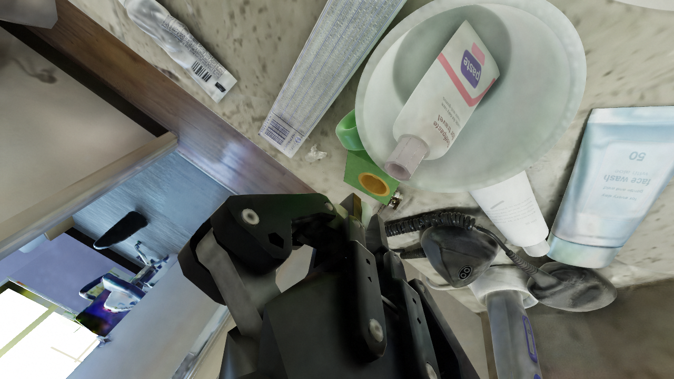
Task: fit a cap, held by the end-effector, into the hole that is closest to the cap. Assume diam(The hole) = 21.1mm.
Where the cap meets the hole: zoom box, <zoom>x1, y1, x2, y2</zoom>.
<zoom>320, 150, 420, 250</zoom>
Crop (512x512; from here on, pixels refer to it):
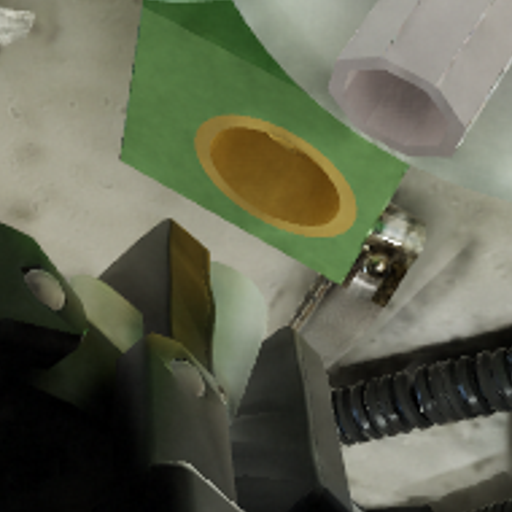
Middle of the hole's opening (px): (273, 178)
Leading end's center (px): (205, 308)
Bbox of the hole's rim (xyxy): [209, 127, 339, 226]
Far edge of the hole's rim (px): (254, 208)
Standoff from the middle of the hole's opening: 23.4 mm
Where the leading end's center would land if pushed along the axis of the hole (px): (284, 183)
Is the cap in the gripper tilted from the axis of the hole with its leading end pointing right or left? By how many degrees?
Left, 10 deg
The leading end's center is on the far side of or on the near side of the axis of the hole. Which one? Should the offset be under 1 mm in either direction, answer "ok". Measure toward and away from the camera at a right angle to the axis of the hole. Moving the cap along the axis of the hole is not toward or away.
ok
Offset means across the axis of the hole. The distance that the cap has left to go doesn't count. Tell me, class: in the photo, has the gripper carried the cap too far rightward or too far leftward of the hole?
It has carried it too far rightward.
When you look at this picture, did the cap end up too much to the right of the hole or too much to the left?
right
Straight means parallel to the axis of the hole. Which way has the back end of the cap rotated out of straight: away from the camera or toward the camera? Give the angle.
Toward the camera, 29°
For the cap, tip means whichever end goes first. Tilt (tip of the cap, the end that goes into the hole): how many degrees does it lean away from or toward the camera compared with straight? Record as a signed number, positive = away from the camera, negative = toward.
29°
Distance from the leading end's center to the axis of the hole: 1.7 mm
